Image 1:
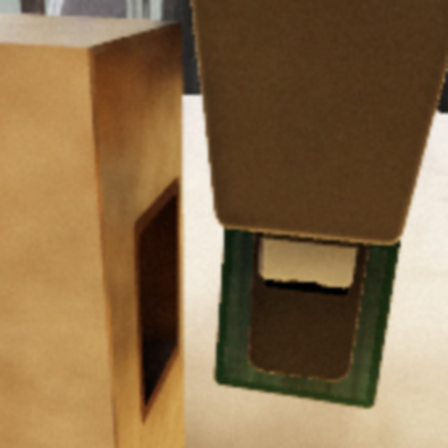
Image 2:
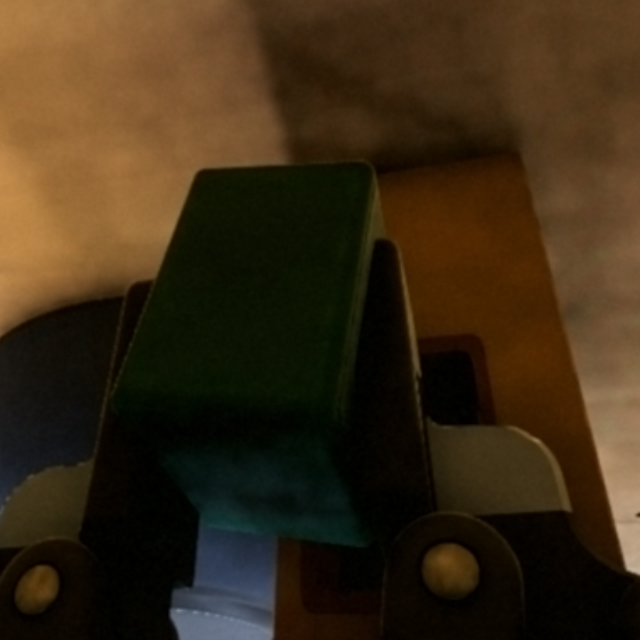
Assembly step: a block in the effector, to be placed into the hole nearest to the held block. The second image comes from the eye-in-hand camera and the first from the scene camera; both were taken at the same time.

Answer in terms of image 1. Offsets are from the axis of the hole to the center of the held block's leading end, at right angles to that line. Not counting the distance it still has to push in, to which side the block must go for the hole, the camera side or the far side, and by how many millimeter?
To the camera side, 11.8 mm.
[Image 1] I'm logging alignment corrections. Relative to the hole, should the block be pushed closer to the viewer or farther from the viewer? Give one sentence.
It should be pushed closer to the viewer.
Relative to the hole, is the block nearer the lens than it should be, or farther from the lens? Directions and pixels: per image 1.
Farther
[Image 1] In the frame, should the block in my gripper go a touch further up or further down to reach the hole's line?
down
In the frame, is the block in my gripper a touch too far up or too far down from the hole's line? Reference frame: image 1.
up
